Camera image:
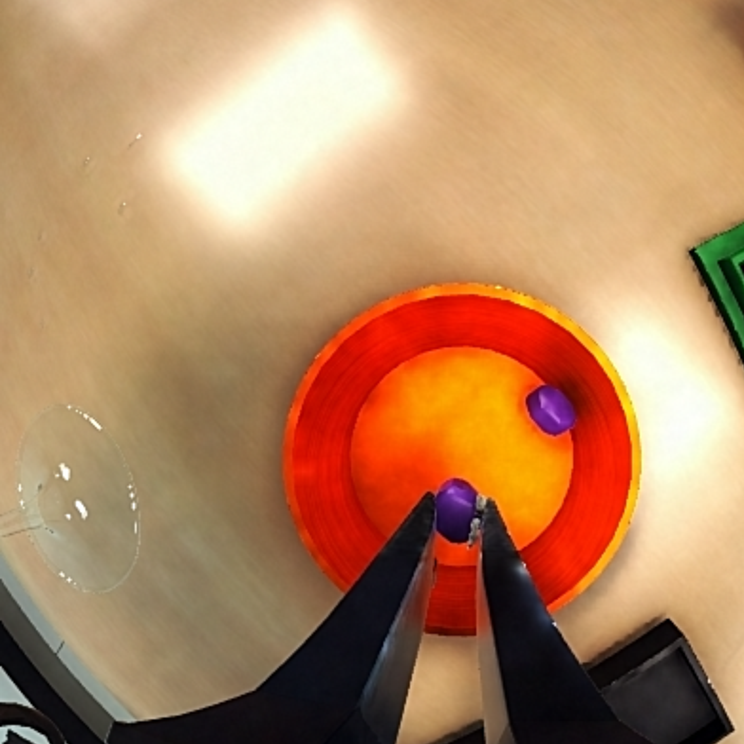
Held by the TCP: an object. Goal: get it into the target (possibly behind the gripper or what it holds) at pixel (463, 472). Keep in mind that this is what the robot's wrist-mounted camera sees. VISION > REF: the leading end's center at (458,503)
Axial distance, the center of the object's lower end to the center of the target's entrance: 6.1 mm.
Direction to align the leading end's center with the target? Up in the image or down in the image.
up

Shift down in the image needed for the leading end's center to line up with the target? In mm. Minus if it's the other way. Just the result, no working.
-6.6

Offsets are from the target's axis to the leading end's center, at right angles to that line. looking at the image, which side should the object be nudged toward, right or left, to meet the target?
right

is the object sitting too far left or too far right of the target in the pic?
too far left
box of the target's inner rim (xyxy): [294, 295, 630, 627]
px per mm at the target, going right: 3.9
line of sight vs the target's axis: 11 degrees
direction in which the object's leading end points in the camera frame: [0.02, -0.22, 0.98]
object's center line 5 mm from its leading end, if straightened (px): (458,508)
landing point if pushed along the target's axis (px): (458,497)
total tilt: 9 degrees
